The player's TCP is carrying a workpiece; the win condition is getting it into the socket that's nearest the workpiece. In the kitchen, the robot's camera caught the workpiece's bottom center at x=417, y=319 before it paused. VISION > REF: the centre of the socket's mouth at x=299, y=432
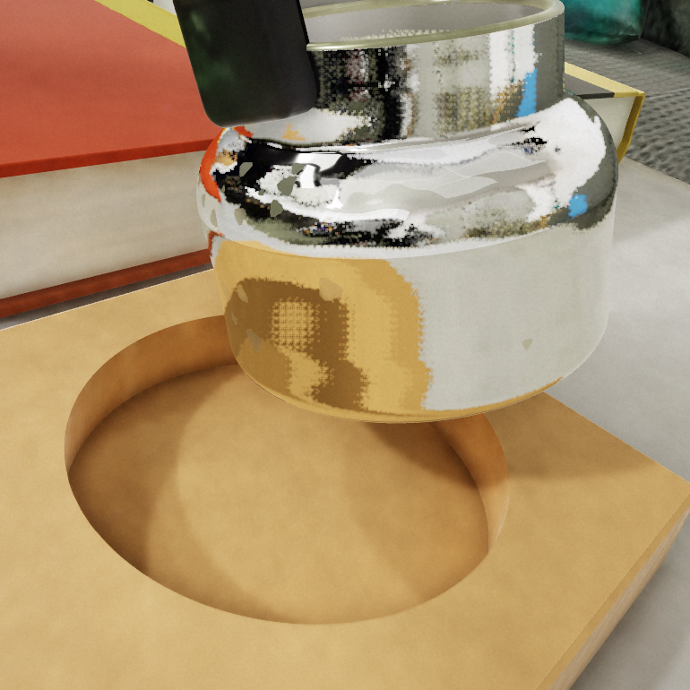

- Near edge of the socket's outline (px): x=238, y=615
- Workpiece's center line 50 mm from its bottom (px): x=397, y=84
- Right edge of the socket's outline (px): x=509, y=483
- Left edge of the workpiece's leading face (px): x=243, y=324
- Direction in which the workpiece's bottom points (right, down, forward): [0.09, 0.91, 0.40]
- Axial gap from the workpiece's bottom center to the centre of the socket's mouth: 16.8 mm
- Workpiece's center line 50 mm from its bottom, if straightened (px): x=479, y=92
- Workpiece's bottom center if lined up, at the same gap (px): x=313, y=362
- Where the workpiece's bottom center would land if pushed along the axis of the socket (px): x=400, y=382
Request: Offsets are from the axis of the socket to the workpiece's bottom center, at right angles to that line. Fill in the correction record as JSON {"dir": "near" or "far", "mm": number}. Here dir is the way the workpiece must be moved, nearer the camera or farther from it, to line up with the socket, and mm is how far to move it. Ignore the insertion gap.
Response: {"dir": "near", "mm": 24.0}
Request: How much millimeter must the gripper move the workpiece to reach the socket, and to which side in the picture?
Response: 17.9 mm to the left
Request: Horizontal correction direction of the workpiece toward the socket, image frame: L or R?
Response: L
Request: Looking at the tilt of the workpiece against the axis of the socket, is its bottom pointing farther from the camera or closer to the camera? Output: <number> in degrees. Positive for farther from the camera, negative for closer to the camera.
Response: -1
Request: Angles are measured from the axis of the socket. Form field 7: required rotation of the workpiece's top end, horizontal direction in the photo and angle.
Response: Right, 18°
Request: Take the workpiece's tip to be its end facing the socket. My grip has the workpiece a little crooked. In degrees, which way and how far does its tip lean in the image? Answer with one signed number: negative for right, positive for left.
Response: -18°
